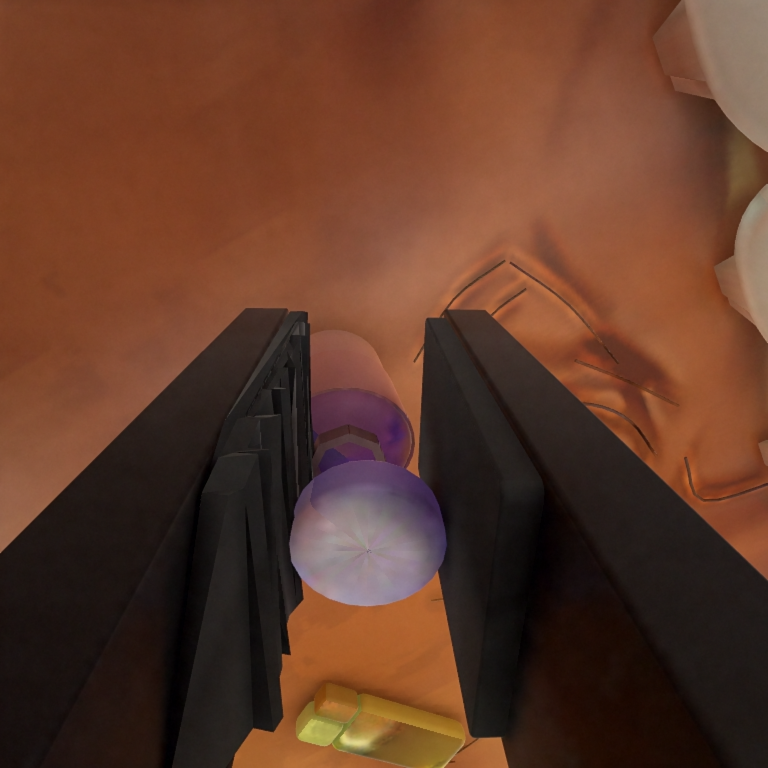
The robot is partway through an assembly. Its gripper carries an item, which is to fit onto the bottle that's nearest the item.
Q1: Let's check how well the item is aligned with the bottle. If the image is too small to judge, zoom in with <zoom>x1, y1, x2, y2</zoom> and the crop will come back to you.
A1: <zoom>210, 340, 530, 660</zoom>
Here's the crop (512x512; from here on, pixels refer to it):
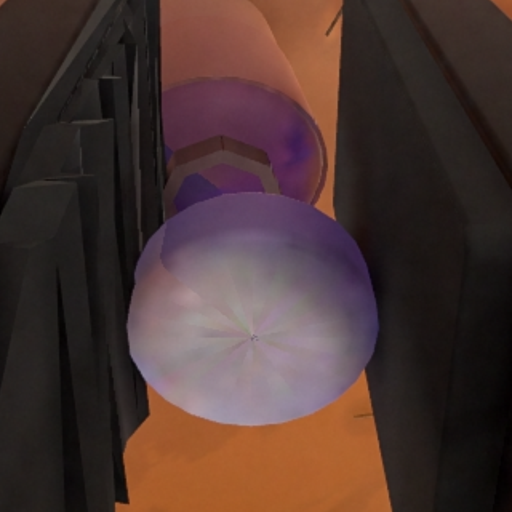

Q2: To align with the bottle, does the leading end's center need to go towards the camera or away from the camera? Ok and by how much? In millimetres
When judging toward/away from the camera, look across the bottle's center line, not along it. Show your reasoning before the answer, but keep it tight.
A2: Leading end at [252, 280], bottle at [221, 209]
Gap along the axis ≈ 21.0 mm
Pushed straight on, it lands at [231, 159]
Its miss has a component of 47.4 px towards the camera
Scale that way ≈ 8.61 px/mm
Offset = 47.4 / 8.61 = 5.5 mm
So: away, 5.5 mm

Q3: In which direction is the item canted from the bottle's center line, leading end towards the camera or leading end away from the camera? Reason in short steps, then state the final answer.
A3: If it were straight, the item would be seen about 35° from end-on
It's seen about 31° from end-on
Its rear end leans 35 - 31 = 4° towards the camera, so its leading end points away from the camera
So: away

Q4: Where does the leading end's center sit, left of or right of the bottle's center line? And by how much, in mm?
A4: right, 1.8 mm

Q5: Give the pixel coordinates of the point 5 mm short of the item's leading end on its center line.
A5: [253, 317]

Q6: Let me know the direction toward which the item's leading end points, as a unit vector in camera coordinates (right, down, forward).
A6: [-0.04, -0.28, 0.96]
